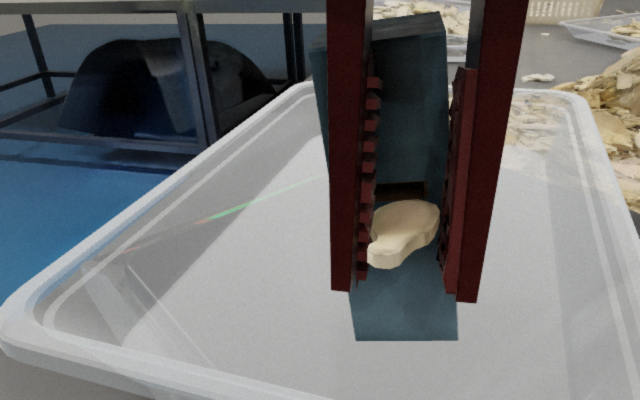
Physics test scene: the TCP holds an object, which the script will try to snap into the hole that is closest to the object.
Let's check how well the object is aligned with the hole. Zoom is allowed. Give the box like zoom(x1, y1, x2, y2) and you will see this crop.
zoom(290, 170, 490, 370)
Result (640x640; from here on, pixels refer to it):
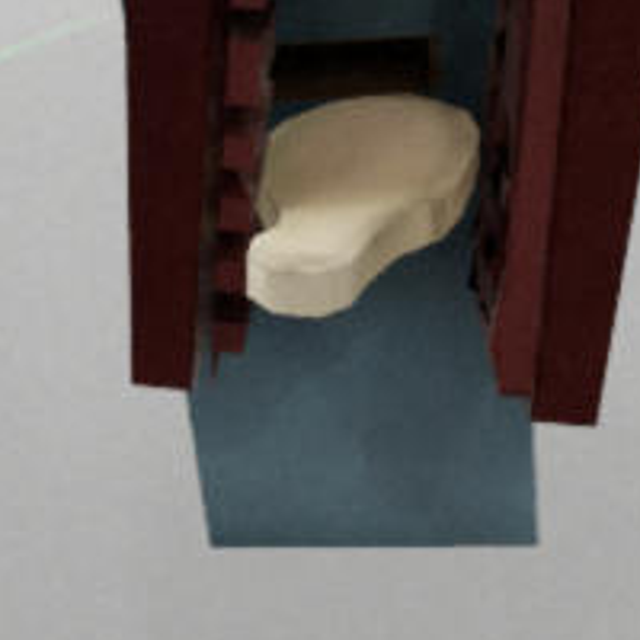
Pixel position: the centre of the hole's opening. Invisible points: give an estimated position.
(315, 71)
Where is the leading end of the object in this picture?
(381, 111)
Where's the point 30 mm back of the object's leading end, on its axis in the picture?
(320, 263)
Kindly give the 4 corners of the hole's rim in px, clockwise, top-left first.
(198, 51), (429, 35), (433, 91), (206, 105)
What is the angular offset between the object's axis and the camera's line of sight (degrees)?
19°
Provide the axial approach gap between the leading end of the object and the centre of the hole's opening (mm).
2.3 mm
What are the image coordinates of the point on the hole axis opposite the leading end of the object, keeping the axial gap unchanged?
(314, 85)
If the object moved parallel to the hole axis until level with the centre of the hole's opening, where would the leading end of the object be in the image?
(381, 96)
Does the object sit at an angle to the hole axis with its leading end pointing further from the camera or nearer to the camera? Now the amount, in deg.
further, 10°
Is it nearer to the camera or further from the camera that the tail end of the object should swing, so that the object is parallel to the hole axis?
further
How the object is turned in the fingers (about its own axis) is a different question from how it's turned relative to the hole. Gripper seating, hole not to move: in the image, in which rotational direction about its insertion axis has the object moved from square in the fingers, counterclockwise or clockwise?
Counterclockwise
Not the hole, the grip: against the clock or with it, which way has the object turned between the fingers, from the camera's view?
against
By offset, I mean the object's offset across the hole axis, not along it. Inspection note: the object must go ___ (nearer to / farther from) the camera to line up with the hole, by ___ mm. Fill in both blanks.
Nearer to, 2.0 mm
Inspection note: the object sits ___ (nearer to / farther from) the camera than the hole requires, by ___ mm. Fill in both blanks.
Farther from, 2.0 mm
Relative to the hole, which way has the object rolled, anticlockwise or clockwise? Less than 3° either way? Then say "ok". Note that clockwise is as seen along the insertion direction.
ok
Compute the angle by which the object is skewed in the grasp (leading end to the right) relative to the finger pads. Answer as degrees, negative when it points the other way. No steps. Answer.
7
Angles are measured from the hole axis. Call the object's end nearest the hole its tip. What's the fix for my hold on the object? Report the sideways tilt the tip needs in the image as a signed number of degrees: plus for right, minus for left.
-7°
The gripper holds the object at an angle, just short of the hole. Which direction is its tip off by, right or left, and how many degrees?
Right, 7 degrees
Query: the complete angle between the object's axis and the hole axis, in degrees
13°
